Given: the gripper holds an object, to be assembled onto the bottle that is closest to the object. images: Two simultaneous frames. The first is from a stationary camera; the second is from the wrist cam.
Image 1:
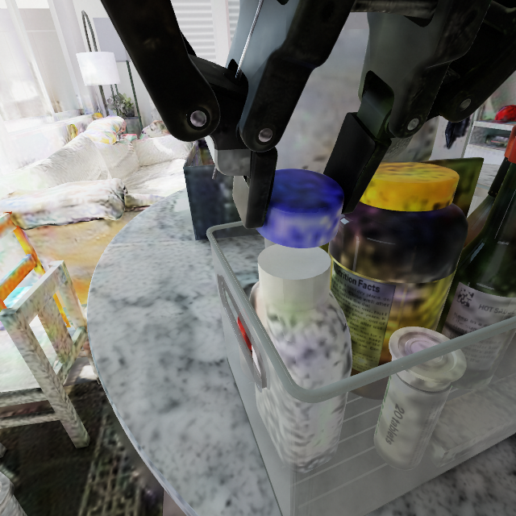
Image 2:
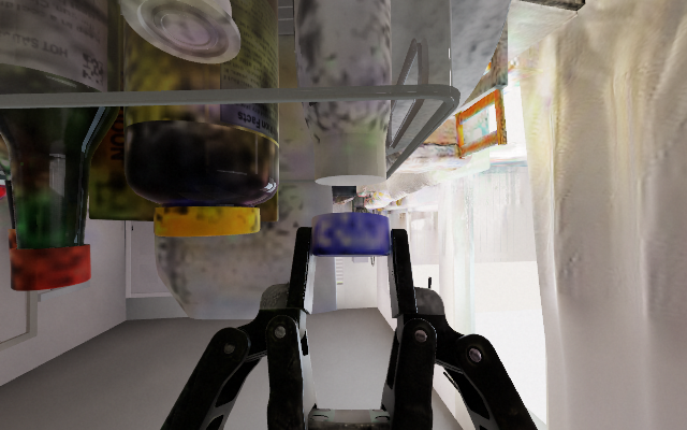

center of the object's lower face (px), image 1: (294, 222)
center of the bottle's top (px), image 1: (294, 258)
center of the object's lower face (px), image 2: (350, 219)
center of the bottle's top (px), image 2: (350, 181)
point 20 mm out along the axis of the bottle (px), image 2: (350, 222)
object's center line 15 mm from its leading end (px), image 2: (350, 250)
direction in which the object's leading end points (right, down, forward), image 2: [0.00, -0.98, 0.19]
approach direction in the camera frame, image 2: [-0.01, -1.00, 0.01]
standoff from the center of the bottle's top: 18.7 mm
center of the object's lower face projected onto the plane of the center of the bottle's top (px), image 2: (350, 181)
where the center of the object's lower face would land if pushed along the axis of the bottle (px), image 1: (294, 258)

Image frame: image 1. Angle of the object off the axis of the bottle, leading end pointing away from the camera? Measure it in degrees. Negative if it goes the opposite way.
9

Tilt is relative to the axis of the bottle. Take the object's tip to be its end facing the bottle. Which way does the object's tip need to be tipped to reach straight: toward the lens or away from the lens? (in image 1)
Toward the lens, by 9°.

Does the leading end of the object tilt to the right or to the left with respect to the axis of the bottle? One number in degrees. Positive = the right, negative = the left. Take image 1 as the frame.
-5

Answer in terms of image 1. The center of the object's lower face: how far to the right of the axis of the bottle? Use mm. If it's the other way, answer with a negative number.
0.0
